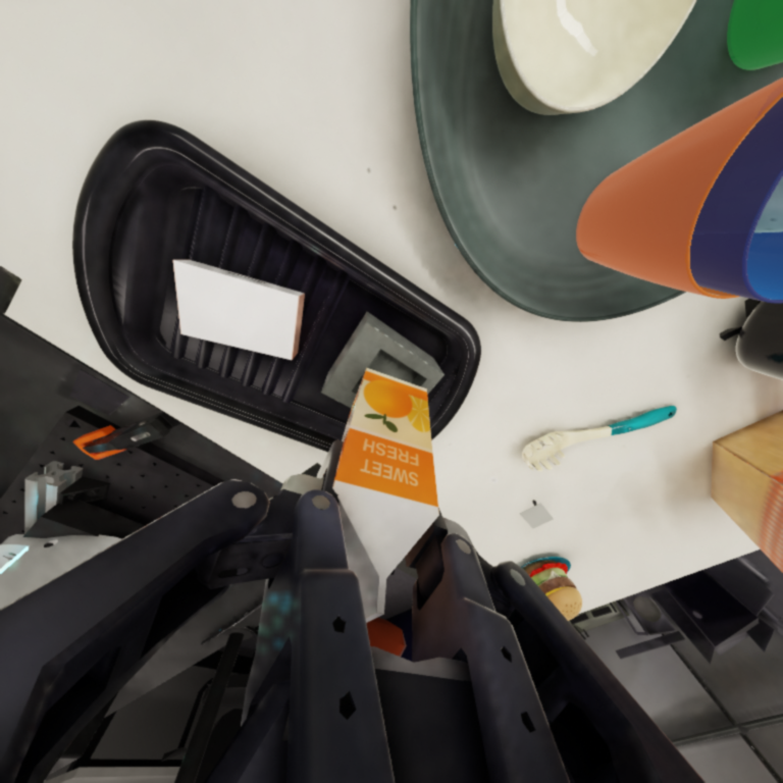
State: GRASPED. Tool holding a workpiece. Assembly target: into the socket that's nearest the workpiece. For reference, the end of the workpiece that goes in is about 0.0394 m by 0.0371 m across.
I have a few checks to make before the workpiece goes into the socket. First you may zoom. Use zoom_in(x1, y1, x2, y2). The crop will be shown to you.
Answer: zoom_in(110, 320, 520, 730)
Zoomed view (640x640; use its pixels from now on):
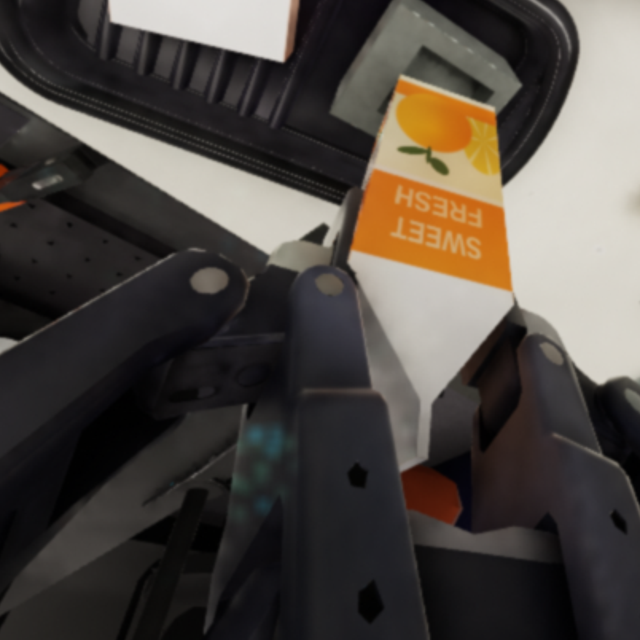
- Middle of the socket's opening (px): (435, 101)
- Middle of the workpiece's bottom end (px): (432, 124)
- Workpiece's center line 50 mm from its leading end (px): (419, 229)
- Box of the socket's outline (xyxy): [376, 44, 495, 150]
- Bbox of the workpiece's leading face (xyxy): [375, 73, 495, 167]
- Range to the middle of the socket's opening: 17.1 cm
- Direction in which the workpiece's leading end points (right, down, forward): [0.07, -0.61, 0.79]
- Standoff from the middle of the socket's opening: 20.2 mm
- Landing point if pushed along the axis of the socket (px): (429, 102)
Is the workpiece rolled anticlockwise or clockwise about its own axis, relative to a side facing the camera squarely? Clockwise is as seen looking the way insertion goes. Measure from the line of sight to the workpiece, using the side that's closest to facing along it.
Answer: Clockwise
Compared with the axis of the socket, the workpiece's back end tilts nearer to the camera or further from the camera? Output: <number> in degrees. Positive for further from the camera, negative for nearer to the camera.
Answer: 8
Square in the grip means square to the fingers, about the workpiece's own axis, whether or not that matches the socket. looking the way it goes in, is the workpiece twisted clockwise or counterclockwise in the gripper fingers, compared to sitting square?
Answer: counterclockwise
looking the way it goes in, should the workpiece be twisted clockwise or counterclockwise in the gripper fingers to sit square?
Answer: clockwise
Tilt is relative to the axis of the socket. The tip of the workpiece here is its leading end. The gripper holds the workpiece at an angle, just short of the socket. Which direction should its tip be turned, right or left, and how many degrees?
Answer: Left, 9 degrees
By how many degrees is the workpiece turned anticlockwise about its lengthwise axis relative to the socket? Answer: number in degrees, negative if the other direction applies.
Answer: 15
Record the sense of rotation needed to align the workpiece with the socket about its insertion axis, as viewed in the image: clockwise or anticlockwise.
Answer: clockwise
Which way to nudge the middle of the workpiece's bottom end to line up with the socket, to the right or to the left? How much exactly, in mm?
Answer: Right, 2.8 mm
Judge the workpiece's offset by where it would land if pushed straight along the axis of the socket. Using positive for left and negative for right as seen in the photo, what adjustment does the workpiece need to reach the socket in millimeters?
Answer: -2.8 mm
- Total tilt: 12 deg
